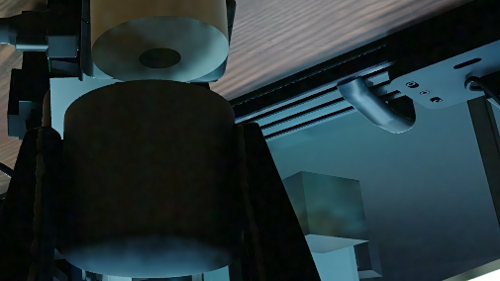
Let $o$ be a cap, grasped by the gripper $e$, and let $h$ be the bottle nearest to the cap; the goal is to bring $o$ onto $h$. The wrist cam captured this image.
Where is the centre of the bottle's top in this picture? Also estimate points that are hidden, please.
(159, 58)

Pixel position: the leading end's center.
(148, 122)

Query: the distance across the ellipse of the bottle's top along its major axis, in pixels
137

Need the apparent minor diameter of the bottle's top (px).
68

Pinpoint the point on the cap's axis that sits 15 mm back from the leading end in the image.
(150, 197)

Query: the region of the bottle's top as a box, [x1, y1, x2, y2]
[92, 21, 228, 88]

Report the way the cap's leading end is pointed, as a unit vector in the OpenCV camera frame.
[0.00, -0.90, 0.44]

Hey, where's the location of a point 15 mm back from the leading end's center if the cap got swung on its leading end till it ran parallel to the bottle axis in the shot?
(151, 198)

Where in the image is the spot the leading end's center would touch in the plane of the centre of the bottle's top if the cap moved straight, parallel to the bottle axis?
(147, 70)

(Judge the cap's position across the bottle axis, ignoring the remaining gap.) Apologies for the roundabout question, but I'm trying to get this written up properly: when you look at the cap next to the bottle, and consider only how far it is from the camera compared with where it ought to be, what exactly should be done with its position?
Move it closer to the camera

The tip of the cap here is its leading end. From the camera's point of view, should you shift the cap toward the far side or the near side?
The near side

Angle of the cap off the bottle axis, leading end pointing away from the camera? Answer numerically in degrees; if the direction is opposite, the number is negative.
3

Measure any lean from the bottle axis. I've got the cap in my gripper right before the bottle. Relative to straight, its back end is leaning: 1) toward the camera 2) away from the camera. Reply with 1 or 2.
1

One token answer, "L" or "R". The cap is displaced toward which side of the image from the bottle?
L

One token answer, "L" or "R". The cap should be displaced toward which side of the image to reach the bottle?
R
